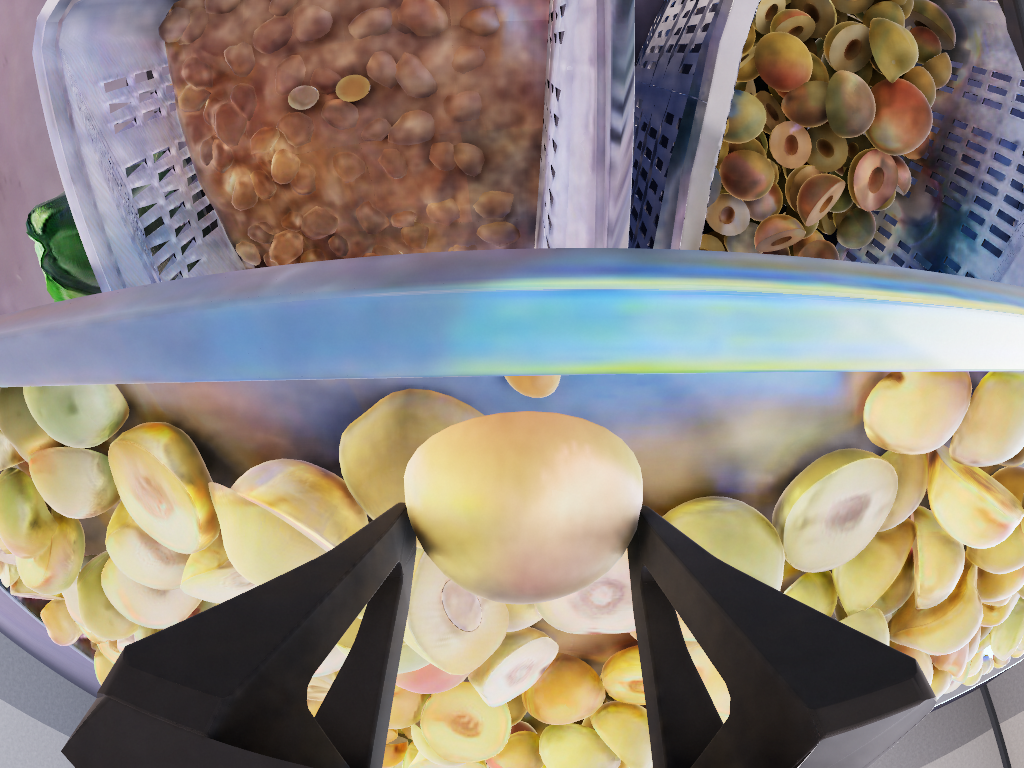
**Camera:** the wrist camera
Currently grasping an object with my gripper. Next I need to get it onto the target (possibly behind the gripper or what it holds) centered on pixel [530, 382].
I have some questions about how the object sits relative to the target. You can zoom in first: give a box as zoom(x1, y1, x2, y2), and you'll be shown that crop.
zoom(360, 300, 750, 690)
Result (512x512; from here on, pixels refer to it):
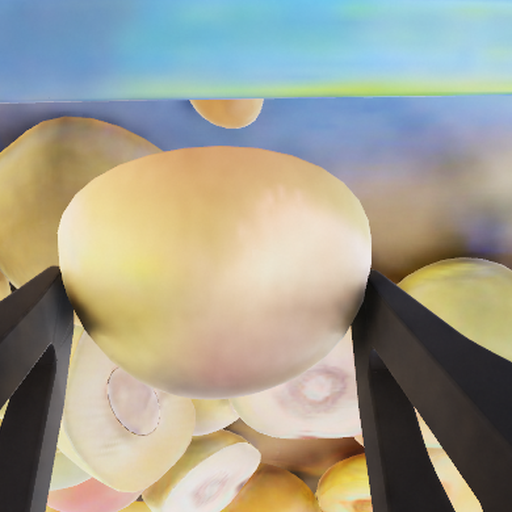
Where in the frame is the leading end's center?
(216, 252)
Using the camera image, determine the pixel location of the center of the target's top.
(224, 108)
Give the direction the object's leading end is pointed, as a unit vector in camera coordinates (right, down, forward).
[0.02, -0.68, 0.73]
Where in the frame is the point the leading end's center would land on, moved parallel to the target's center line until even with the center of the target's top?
(216, 95)
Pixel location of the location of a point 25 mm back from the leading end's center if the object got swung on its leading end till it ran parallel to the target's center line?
(215, 376)
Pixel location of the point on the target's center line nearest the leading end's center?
(226, 265)
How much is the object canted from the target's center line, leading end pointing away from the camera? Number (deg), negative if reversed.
-5
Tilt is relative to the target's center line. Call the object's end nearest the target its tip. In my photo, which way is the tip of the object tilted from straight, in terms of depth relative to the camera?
Toward the camera
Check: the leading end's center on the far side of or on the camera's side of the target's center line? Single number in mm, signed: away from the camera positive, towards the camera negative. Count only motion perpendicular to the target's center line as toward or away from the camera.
-3.9
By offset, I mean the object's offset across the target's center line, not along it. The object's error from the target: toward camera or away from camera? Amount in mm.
Toward camera, 3.9 mm.
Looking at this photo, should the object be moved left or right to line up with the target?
It should be moved right.
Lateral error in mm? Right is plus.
-1.9 mm
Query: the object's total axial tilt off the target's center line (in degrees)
5°
